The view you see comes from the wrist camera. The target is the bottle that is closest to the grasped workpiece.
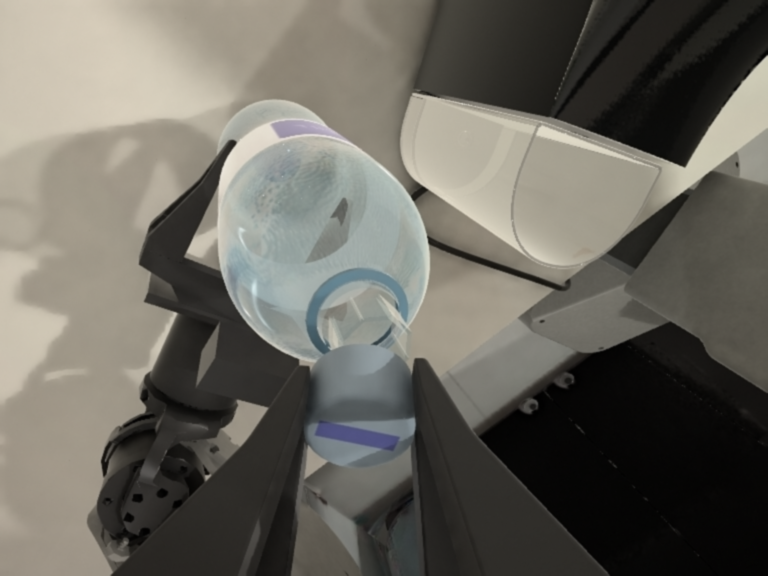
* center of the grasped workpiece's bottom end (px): (360, 384)
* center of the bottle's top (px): (375, 349)
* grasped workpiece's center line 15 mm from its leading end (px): (359, 427)
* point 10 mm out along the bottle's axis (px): (385, 370)
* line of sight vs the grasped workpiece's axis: 44°
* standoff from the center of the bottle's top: 5.2 mm
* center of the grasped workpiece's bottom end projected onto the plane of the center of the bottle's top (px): (356, 373)
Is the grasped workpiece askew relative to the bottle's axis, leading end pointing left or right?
right
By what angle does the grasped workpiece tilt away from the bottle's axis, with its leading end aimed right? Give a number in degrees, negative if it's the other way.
17
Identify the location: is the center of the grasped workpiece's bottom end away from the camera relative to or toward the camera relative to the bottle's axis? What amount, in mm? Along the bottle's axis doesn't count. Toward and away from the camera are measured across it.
away, 4.5 mm
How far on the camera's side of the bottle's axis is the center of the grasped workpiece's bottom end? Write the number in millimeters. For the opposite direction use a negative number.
-4.5
